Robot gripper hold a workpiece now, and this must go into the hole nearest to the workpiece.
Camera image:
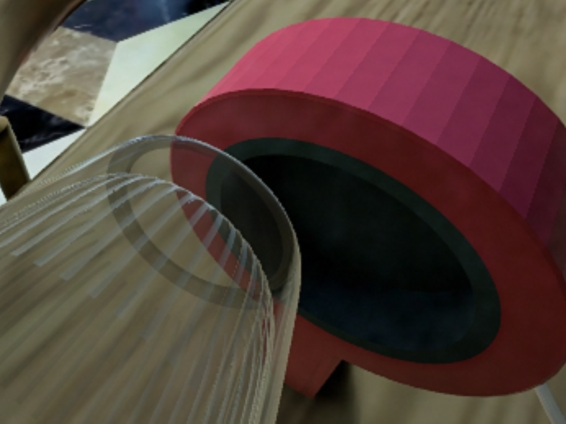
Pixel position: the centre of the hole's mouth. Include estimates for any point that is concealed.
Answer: (331,257)
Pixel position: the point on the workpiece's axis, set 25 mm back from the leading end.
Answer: (147,291)
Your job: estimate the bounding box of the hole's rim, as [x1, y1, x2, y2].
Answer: [220, 154, 474, 350]
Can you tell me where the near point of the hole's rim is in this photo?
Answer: (392,196)
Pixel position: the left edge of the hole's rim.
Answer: (223,179)
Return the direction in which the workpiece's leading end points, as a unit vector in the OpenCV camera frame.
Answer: [0.49, -0.51, 0.71]
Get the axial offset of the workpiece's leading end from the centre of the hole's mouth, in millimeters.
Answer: 10
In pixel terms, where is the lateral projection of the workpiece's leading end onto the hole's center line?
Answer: (312,289)
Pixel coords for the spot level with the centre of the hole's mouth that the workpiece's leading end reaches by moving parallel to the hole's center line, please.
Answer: (222,194)
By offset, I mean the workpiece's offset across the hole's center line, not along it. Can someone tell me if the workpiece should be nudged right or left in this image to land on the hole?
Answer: It should be nudged right.
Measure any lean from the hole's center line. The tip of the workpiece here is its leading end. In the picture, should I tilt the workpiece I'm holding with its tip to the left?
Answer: No
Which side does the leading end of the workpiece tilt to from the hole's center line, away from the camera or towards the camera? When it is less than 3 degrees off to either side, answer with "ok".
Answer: Away
